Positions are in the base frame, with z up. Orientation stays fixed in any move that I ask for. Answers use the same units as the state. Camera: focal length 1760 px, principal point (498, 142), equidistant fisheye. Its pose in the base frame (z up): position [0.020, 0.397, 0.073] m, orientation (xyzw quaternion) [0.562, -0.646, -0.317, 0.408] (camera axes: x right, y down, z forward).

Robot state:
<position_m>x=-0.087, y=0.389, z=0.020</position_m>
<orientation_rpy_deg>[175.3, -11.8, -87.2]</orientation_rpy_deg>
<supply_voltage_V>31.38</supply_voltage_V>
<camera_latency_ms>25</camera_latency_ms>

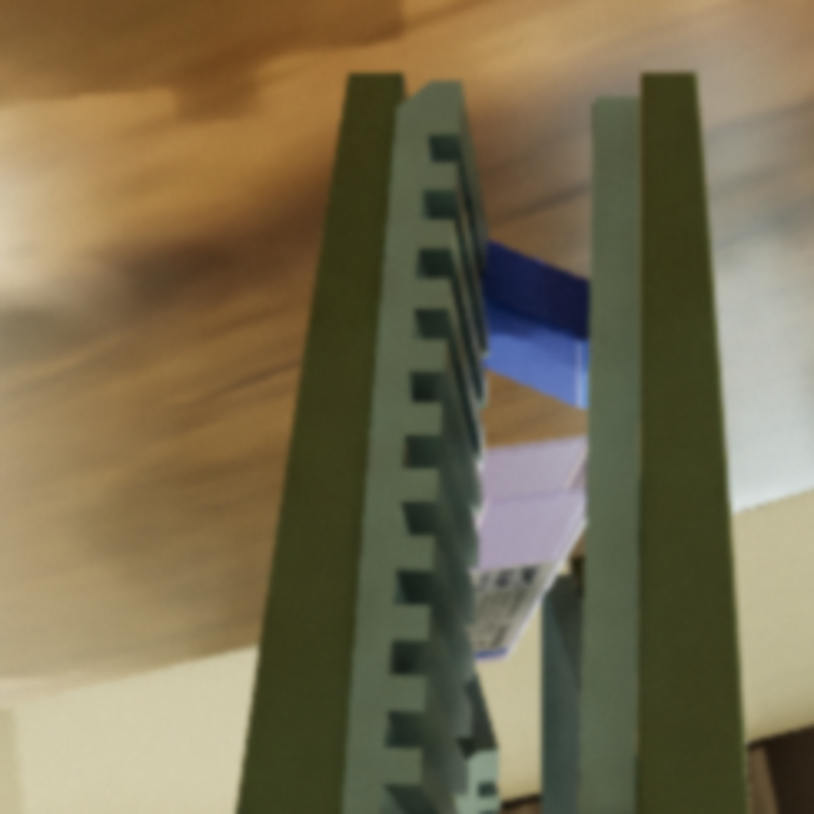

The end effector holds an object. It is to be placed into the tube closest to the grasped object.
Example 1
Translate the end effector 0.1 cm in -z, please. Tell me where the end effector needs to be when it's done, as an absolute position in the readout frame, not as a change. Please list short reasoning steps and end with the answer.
Now at x=-0.087, y=0.389, z=0.020
Move by x=0.000, y=0.000, z=-0.001
x: -0.087 + 0.000 = -0.087
y: 0.389 + 0.000 = 0.389
z: 0.020 - 0.001 = 0.019
Answer: x=-0.087, y=0.389, z=0.019

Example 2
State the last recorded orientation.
[175.3, -11.8, -87.2]

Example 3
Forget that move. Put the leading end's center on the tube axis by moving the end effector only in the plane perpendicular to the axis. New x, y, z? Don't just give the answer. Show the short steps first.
Now at x=-0.087, y=0.389, z=0.020
Move by x=0.000, y=0.001, z=0.006
x: -0.087 + 0.000 = -0.087
y: 0.389 + 0.001 = 0.390
z: 0.020 + 0.006 = 0.026
Answer: x=-0.087, y=0.390, z=0.026
